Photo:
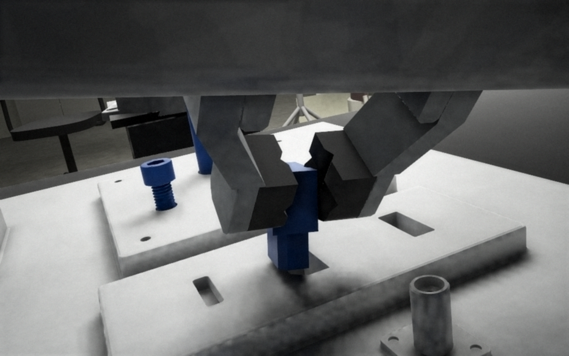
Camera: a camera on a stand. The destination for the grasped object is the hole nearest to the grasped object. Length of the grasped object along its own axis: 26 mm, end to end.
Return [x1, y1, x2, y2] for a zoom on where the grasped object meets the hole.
[230, 140, 390, 300]
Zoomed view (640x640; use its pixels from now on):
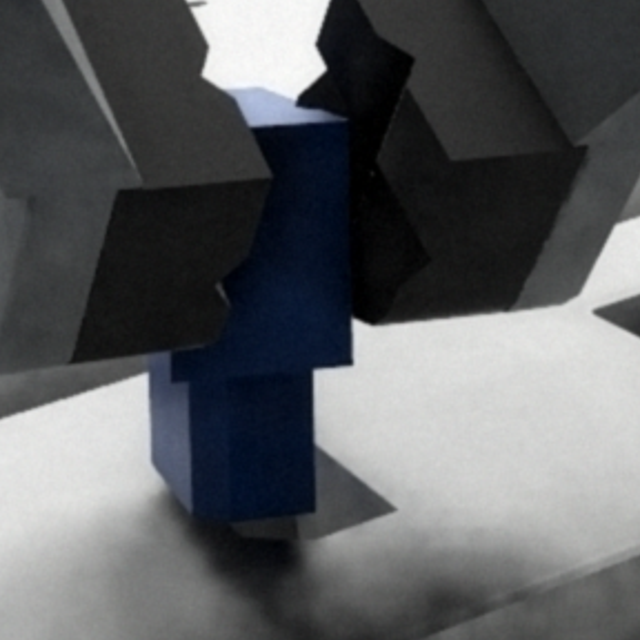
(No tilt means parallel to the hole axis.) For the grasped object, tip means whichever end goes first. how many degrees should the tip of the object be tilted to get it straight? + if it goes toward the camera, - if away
-9°
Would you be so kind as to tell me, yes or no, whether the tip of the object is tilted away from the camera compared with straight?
No
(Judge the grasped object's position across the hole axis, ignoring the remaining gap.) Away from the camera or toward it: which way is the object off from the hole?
toward
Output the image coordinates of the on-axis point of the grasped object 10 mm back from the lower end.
(222, 343)
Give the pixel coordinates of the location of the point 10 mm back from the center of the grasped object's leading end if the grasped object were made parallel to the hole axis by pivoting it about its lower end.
(205, 352)
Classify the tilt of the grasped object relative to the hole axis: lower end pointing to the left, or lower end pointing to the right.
Left
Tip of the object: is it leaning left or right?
Left.
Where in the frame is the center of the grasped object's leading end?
(226, 483)
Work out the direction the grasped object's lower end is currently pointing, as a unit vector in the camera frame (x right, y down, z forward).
[0.03, 0.99, 0.14]
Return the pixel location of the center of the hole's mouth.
(273, 481)
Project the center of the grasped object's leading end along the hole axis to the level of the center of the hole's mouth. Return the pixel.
(231, 509)
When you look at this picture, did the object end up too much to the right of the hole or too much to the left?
left
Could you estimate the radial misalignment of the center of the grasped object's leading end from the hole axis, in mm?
4.6
